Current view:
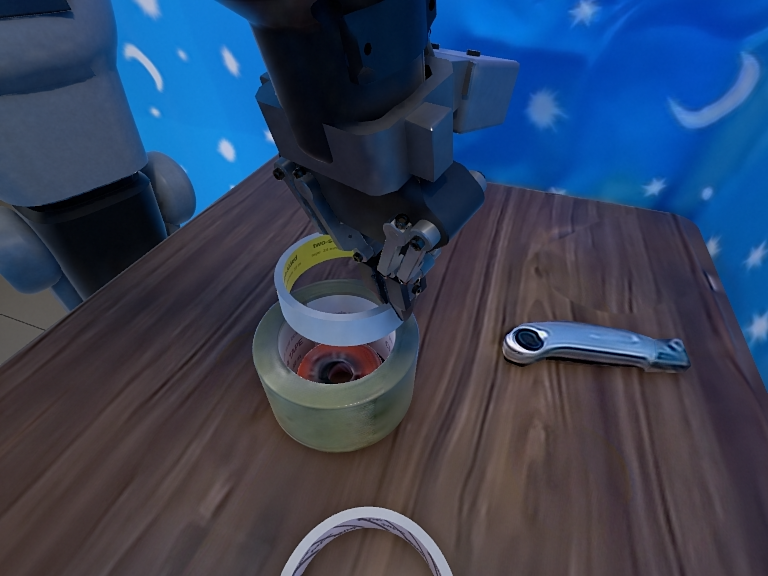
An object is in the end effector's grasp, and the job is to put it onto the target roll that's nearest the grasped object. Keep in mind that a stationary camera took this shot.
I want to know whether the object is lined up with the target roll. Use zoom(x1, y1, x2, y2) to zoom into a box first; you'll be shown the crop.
zoom(120, 210, 470, 560)
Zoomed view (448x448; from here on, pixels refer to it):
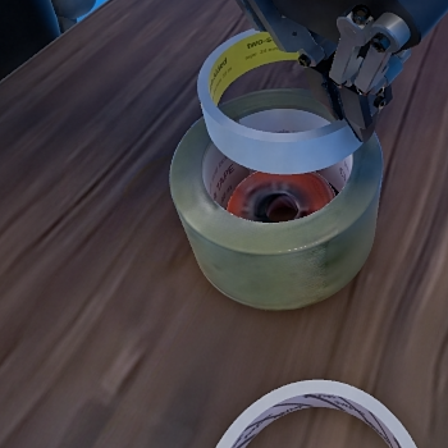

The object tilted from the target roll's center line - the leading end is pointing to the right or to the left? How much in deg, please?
0 degrees

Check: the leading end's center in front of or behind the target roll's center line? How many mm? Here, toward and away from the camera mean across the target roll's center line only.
22 mm behind

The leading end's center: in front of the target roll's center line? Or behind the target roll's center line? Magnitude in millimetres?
22 mm behind

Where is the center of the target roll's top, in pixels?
[278, 156]

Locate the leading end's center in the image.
[291, 106]

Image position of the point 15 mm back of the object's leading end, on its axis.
[290, 86]

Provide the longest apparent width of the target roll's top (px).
214

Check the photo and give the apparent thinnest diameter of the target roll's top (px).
164

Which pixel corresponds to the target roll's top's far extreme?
[272, 86]

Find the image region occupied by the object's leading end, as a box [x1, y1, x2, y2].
[205, 54, 375, 174]

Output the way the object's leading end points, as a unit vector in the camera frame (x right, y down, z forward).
[-0.01, 0.72, 0.69]

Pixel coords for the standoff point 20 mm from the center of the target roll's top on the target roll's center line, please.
[275, 132]

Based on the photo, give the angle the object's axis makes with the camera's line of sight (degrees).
45

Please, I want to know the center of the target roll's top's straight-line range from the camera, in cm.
26.6 cm

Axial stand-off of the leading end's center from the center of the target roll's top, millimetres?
16 mm

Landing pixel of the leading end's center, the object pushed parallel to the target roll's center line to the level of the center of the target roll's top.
[293, 125]

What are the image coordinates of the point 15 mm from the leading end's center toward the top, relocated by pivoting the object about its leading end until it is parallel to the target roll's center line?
[290, 86]
